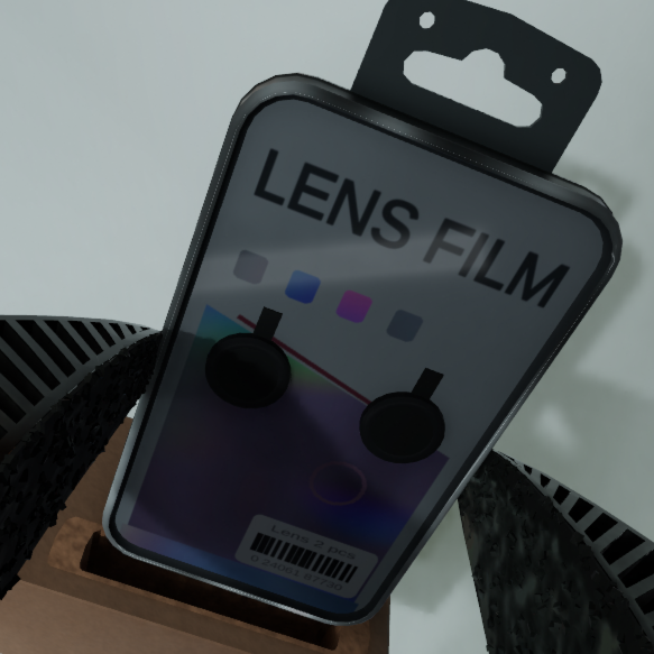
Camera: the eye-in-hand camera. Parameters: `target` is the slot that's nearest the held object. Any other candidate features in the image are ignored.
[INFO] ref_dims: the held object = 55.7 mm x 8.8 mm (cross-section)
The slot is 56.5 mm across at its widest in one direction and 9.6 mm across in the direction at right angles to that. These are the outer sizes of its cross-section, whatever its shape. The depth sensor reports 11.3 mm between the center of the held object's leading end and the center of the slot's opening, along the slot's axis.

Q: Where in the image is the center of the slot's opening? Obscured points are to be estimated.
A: [214, 588]
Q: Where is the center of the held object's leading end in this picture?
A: [232, 575]
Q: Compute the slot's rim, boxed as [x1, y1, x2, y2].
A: [75, 527, 342, 652]
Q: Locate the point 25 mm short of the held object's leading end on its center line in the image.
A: [275, 489]
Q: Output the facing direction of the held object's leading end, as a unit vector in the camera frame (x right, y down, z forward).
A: [-0.35, 0.82, 0.45]
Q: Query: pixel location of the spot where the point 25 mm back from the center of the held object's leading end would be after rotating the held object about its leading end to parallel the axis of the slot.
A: [266, 502]
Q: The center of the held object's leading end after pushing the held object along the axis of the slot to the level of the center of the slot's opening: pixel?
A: [219, 603]
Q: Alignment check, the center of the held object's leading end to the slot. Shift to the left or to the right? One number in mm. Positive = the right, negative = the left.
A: -2
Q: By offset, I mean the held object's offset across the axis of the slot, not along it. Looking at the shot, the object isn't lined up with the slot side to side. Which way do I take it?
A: Left
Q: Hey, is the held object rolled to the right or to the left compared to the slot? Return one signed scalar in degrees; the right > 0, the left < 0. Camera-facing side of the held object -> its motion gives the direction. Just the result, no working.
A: 1
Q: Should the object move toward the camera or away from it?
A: away
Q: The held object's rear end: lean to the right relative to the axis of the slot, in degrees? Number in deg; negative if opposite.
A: 1
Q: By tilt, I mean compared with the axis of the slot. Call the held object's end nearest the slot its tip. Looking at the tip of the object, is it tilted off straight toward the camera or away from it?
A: Toward
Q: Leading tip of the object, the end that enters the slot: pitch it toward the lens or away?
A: Away
